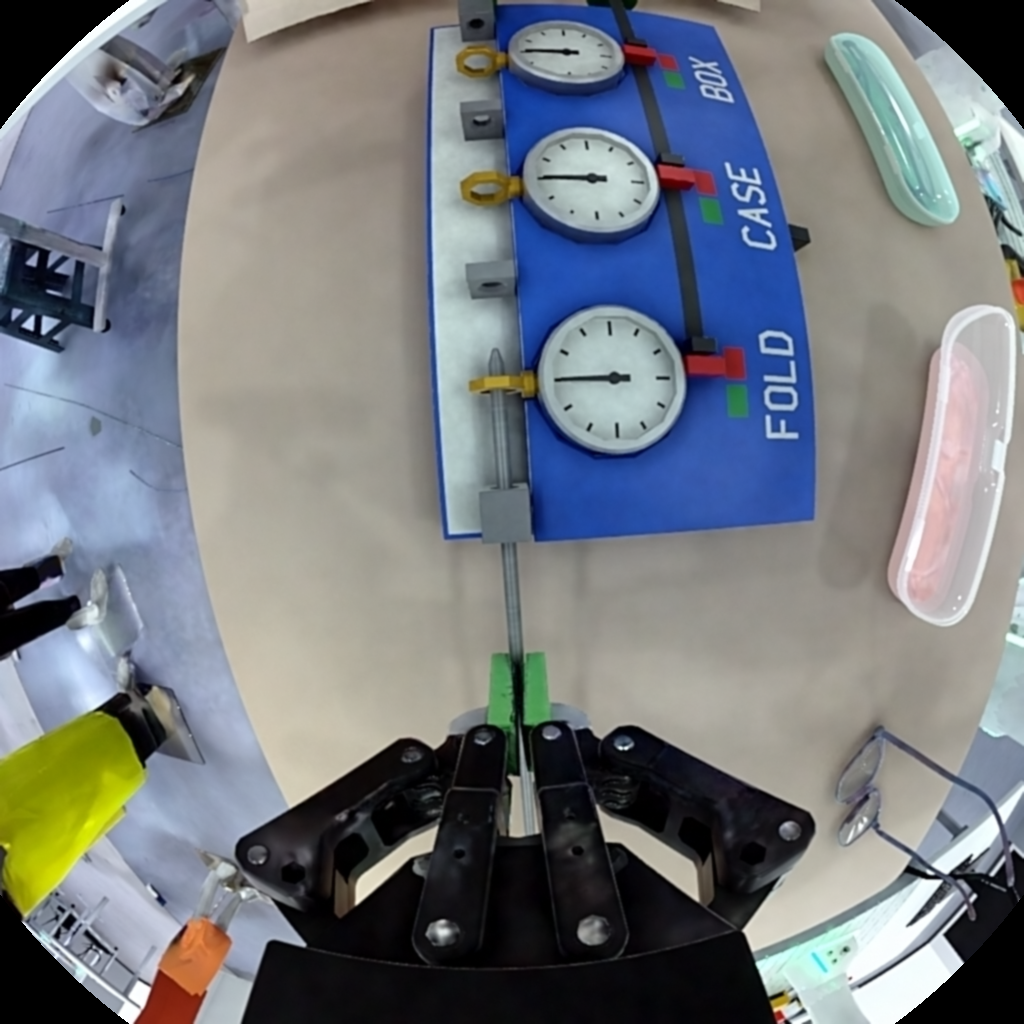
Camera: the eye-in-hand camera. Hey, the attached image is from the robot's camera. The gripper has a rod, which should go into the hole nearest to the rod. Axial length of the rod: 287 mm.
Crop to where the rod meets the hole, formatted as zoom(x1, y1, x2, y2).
zoom(380, 220, 600, 440)
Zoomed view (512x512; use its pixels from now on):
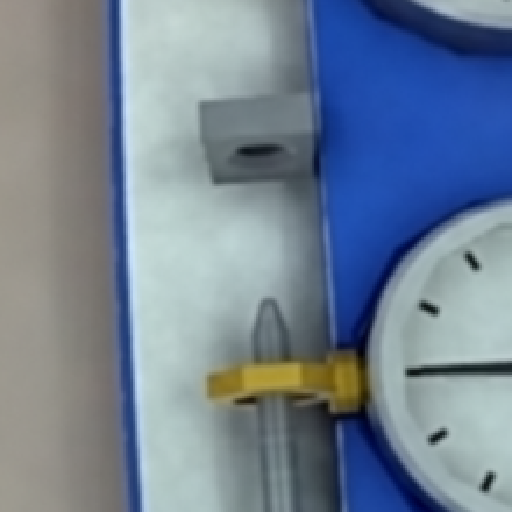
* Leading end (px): [267, 298]
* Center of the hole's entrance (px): [260, 155]
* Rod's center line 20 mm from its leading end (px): [277, 446]
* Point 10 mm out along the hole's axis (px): [263, 222]
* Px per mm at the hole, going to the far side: 2.3
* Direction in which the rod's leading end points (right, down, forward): [-0.07, -0.99, -0.16]
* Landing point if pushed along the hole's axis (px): [259, 149]
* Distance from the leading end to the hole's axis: 2.6 mm
